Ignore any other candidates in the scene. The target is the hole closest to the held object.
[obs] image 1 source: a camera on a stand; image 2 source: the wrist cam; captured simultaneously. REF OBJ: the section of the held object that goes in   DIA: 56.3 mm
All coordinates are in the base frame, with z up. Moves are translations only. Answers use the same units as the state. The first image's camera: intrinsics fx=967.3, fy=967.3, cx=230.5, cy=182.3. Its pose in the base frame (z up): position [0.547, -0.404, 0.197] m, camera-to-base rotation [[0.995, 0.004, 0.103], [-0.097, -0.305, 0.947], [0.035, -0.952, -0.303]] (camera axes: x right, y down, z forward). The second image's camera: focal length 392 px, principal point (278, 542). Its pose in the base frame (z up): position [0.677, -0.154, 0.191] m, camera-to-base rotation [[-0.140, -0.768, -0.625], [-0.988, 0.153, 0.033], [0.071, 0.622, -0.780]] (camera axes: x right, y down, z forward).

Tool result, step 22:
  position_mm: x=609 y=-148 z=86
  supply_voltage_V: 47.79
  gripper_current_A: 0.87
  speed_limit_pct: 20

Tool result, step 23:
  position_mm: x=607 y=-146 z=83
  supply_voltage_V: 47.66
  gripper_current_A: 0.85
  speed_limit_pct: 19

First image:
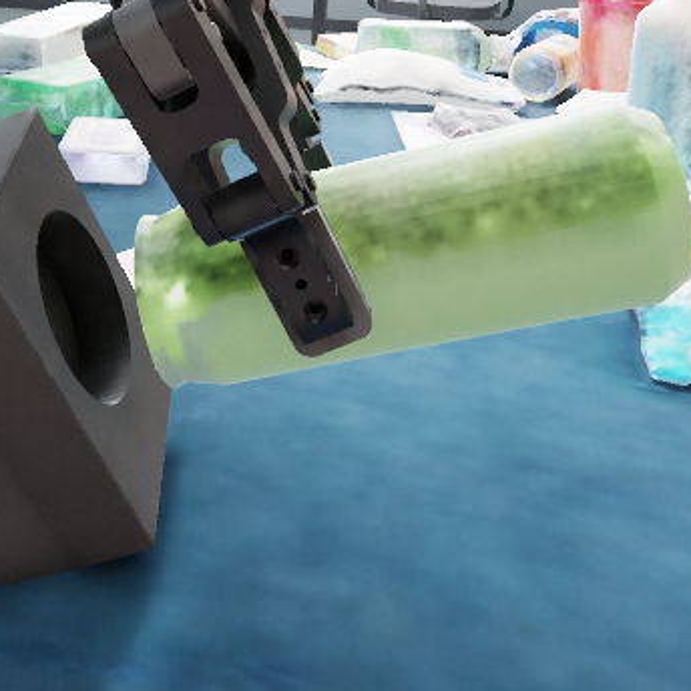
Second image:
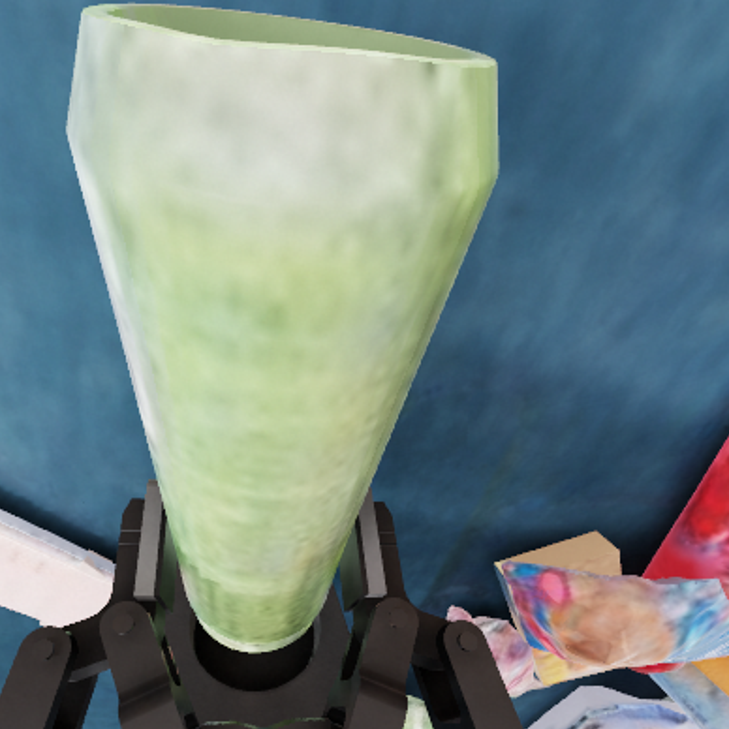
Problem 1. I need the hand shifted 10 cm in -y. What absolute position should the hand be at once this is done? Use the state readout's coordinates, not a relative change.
x=607 y=-246 z=83

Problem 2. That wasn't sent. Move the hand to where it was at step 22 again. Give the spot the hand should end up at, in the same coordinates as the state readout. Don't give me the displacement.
x=609 y=-148 z=86
